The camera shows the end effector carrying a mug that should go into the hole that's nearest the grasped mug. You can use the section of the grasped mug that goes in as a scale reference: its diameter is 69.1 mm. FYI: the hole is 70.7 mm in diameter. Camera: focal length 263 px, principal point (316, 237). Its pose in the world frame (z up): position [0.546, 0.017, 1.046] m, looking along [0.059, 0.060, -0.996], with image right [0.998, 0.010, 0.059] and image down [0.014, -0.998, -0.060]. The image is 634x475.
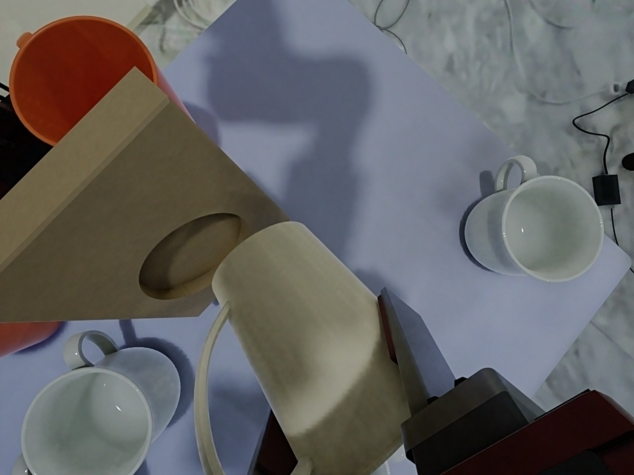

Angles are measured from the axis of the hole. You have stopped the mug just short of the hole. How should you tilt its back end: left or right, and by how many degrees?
Right, 6°
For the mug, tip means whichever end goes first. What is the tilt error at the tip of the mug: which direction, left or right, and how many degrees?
Right, 6°
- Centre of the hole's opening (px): (202, 258)
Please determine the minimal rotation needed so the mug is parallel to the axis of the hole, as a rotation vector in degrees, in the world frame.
[0, 3, 5]
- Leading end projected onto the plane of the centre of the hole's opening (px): (238, 233)
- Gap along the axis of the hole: 28 mm
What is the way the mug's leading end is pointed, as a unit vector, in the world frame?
[-0.60, 0.71, -0.38]
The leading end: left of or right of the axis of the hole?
Right
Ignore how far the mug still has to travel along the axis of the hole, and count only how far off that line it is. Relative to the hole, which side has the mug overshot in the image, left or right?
Right
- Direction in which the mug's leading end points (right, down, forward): [-0.61, -0.69, 0.38]
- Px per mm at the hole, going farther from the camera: 0.9
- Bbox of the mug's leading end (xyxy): [211, 220, 307, 296]
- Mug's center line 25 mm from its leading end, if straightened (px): (289, 288)
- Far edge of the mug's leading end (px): (274, 278)
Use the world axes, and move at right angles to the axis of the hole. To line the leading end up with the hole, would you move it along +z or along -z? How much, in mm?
8 mm +z
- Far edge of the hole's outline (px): (222, 276)
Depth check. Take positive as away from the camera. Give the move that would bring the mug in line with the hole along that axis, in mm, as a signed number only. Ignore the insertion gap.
-3
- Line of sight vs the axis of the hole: 57°
